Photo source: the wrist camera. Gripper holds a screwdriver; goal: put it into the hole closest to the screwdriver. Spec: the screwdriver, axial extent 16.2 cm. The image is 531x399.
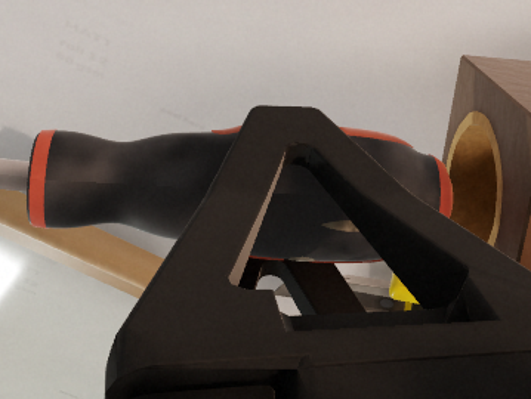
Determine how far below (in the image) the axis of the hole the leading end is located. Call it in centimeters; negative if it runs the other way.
0.22

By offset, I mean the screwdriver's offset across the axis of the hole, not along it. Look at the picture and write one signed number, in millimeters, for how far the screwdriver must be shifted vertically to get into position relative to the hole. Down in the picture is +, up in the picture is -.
-2.2 mm

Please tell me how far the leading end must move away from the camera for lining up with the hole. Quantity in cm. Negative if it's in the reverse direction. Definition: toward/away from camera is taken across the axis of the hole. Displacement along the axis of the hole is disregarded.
0.27

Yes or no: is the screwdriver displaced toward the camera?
Yes

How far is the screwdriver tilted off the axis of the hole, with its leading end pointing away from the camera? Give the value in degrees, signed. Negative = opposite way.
-1

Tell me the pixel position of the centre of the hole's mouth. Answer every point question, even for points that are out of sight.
(470, 192)

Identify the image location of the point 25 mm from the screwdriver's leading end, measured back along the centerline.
(338, 193)

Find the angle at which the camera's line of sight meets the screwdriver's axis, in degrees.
71

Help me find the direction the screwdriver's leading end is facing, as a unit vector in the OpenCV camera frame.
[0.96, 0.10, 0.25]

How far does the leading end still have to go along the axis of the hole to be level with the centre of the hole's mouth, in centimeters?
0.62 cm

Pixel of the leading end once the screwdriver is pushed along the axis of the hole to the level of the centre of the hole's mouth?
(474, 202)

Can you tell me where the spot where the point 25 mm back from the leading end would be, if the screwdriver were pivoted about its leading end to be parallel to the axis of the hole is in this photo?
(338, 197)
